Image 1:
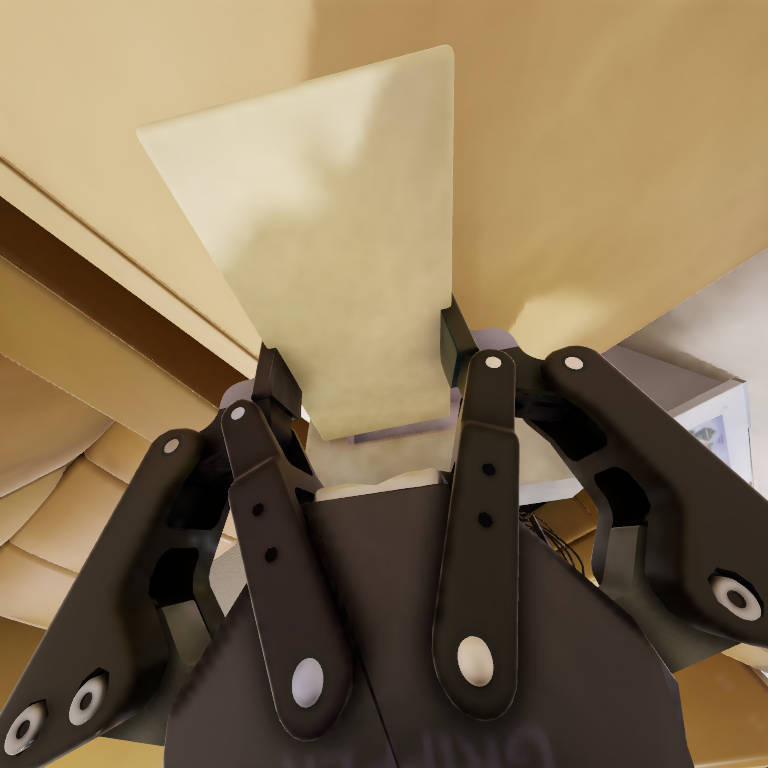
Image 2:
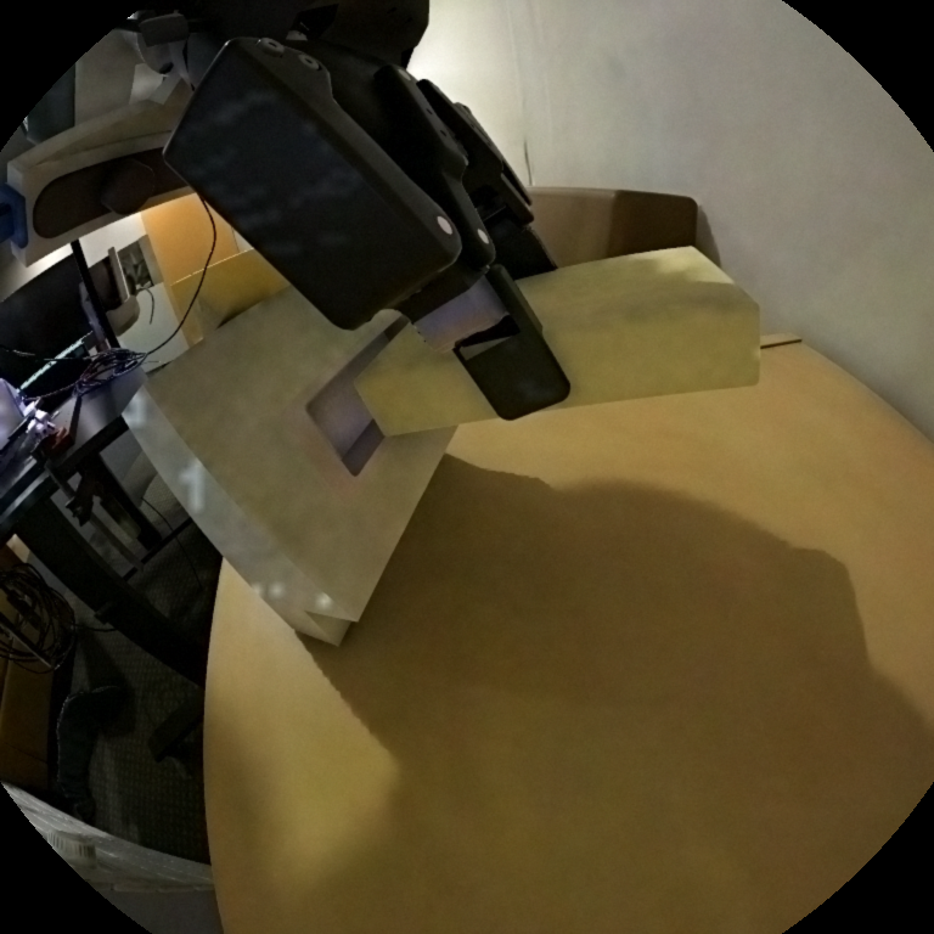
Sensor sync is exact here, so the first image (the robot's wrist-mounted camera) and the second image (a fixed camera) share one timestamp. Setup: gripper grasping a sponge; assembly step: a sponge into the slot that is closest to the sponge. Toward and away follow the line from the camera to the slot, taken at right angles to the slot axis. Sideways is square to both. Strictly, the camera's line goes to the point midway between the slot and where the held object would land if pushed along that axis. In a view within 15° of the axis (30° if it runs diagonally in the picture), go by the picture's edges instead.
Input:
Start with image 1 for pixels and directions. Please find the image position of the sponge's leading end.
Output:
[384, 413]
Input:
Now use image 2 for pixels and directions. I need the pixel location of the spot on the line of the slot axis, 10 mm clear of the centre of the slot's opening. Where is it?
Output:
[405, 374]
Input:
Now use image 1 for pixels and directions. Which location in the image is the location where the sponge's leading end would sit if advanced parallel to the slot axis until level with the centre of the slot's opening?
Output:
[384, 415]
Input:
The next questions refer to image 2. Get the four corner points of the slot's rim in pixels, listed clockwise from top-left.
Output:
[302, 406], [407, 310], [436, 366], [355, 479]
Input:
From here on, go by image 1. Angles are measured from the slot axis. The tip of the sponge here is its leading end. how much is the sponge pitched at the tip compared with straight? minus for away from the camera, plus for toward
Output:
+3.3°
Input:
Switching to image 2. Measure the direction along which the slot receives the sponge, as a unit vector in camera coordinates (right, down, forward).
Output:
[-0.86, 0.12, 0.49]
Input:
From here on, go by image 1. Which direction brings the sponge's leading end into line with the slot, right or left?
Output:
Right
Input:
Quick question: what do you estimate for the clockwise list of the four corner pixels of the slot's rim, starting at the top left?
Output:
[347, 403], [468, 382], [487, 422], [347, 445]
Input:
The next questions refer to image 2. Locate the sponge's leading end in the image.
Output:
[406, 361]
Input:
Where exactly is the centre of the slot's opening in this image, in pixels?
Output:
[383, 381]
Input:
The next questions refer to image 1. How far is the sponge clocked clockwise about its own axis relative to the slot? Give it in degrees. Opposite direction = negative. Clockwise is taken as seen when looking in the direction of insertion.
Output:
-1.1
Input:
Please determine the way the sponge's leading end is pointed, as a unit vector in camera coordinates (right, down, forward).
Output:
[0.18, 0.72, 0.67]
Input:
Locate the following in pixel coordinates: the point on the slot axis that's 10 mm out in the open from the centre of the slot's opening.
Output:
[410, 400]
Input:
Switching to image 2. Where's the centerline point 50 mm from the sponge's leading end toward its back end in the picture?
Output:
[531, 330]
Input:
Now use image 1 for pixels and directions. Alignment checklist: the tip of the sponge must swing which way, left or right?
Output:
left
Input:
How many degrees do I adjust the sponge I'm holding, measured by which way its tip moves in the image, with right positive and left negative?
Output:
-1.5°
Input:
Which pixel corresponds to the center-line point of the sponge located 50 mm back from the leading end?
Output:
[362, 335]
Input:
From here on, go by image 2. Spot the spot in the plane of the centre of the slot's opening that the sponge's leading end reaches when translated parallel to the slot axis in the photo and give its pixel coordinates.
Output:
[402, 362]
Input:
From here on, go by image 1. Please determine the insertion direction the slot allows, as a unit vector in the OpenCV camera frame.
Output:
[0.15, 0.68, 0.72]
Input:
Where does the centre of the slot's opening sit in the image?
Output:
[411, 412]
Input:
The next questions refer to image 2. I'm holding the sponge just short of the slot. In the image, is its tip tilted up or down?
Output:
Up
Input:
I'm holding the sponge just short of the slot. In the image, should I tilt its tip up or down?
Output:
Down
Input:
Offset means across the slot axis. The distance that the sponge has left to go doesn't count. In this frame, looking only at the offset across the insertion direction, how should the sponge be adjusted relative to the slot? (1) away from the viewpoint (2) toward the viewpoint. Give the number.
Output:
2
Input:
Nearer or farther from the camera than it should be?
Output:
farther
